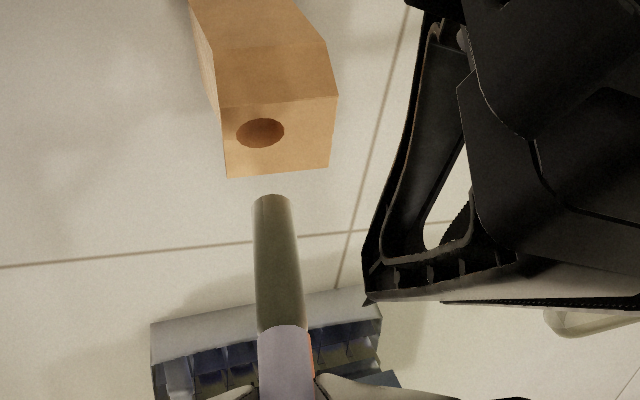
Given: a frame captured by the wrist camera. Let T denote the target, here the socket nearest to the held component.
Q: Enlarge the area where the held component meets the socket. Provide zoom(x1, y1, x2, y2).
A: zoom(150, 50, 500, 400)
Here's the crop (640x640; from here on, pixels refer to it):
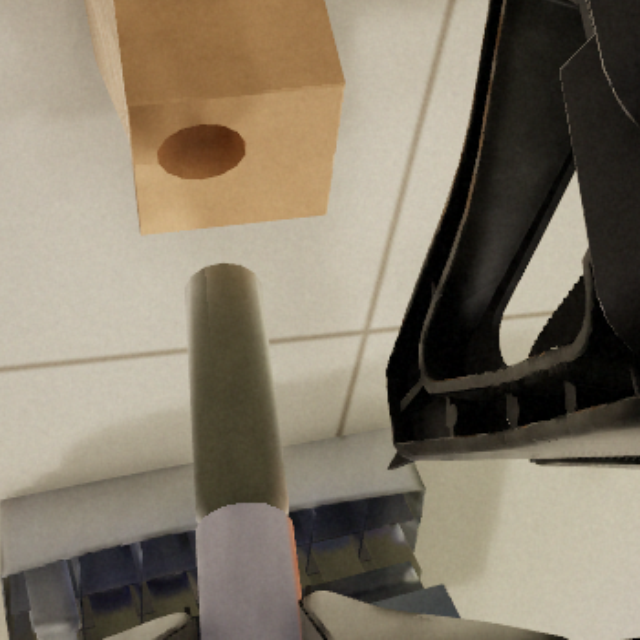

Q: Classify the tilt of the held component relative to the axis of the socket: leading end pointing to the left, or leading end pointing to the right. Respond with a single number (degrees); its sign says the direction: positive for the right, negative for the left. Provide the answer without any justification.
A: 3

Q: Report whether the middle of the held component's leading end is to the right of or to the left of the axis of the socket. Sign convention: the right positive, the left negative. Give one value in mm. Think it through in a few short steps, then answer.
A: Leading end at [223, 288], socket at [201, 152]
Gap along the axis ≈ 32.3 mm
Pushed straight in, it lands at [200, 151]
Its miss has a component of 0.8 px to the left
Scale that way ≈ 4.99 px/mm
Offset = 0.8 / 4.99 = 0.2 mm
=> -0.2

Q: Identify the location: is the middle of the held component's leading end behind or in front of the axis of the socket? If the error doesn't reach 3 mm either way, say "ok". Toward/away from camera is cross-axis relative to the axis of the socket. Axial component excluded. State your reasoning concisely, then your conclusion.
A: Leading end at [223, 288], socket at [201, 152]
Gap along the axis ≈ 32.3 mm
Pushed straight in, it lands at [200, 151]
Its miss has a component of 1.5 px toward the viewer
Scale that way ≈ 3.03 px/mm
Offset = 1.5 / 3.03 = 0.5 mm
=> ok

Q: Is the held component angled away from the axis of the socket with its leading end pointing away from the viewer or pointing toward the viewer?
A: away

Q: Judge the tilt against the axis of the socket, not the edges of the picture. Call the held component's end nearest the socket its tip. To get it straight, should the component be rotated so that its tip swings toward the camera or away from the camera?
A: Toward the camera
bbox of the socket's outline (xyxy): [157, 124, 245, 179]
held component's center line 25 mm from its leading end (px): [231, 388]
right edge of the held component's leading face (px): [262, 283]
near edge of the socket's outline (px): [197, 124]
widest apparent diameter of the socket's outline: 89 px
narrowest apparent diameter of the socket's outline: 54 px
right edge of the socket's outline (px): [246, 146]
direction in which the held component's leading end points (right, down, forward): [-0.12, -0.67, 0.73]
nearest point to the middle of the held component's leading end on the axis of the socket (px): [224, 289]
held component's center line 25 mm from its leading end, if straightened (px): [242, 409]
